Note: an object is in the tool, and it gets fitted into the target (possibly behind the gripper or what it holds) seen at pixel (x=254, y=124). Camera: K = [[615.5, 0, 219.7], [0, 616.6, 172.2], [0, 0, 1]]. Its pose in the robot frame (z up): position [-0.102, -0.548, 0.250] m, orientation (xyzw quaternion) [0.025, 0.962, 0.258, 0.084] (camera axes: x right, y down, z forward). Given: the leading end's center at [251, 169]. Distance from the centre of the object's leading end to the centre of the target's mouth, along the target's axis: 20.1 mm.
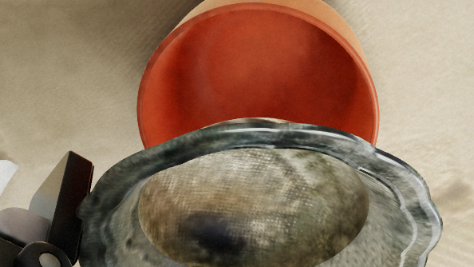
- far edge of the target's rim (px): [234, 217]
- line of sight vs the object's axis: 48°
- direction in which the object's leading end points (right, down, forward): [0.00, -0.74, 0.67]
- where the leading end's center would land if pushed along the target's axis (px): [258, 137]

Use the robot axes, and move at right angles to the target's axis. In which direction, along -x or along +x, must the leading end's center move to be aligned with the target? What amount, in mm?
1.0 mm +x

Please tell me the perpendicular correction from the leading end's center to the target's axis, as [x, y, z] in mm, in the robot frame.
[1.0, -4.2, 0.0]

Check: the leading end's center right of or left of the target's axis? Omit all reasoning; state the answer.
right

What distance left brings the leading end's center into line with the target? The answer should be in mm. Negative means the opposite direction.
2.1

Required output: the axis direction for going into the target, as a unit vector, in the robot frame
[0.00, 0.00, -1.00]

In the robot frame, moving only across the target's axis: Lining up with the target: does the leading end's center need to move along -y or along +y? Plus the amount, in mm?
4.2 mm -y

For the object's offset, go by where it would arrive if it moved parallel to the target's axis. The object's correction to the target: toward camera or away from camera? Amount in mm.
Toward camera, 3.8 mm.

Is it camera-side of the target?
No.

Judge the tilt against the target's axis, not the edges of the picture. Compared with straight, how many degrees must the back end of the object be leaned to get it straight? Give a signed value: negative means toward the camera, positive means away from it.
-16°

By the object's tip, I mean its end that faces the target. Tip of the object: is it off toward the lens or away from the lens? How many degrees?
Toward the lens, 16°

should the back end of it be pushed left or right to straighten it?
left

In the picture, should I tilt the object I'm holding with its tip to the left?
No
